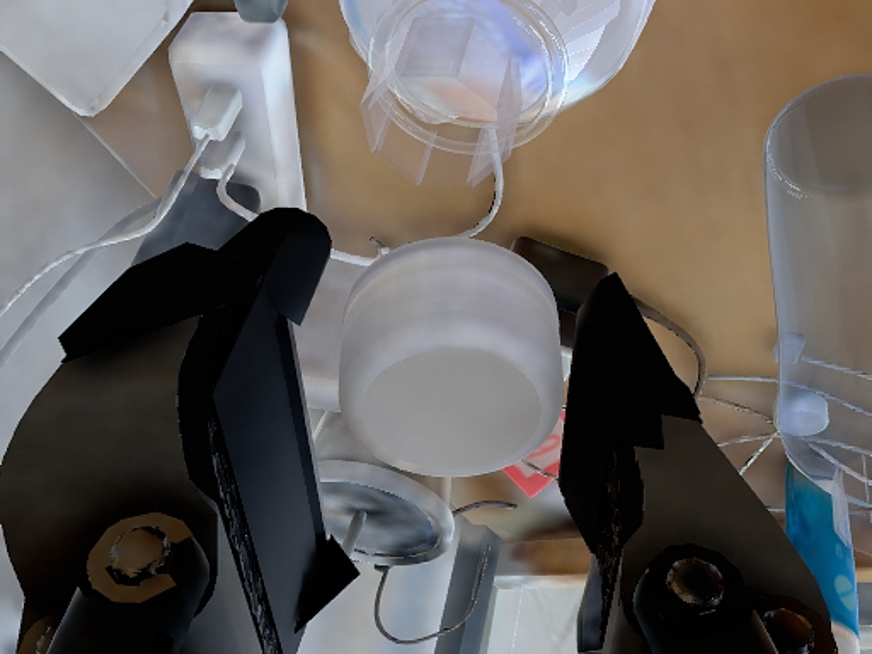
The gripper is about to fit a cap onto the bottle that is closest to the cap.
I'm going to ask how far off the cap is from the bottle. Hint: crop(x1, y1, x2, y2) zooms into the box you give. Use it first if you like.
crop(280, 0, 790, 510)
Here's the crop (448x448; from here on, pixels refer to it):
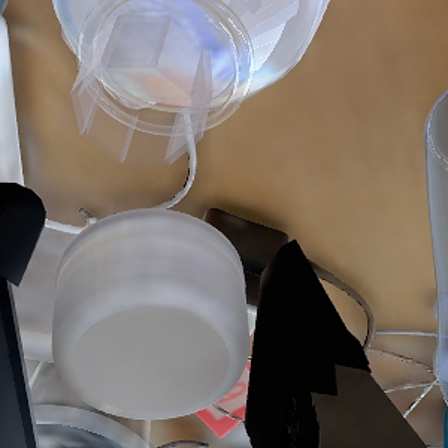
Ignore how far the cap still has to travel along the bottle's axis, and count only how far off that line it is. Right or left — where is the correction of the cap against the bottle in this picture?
Left
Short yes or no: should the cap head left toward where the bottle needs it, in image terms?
Yes
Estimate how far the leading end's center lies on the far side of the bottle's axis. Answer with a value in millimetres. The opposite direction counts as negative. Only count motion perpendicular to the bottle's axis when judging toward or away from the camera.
5.9
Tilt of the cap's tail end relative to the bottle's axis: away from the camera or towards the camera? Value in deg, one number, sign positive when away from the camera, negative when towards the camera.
-10
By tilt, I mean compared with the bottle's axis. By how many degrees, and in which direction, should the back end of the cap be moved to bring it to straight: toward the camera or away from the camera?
10°, away from the camera
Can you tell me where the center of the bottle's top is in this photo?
(136, 115)
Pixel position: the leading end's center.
(149, 281)
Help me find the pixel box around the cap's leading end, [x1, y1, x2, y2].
[56, 207, 243, 345]
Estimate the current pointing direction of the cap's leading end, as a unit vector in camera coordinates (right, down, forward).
[0.00, -0.68, 0.73]
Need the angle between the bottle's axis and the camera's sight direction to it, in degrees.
41
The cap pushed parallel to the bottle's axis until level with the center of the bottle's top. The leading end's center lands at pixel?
(181, 154)
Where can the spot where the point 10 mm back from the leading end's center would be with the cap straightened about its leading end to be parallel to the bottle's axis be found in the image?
(137, 331)
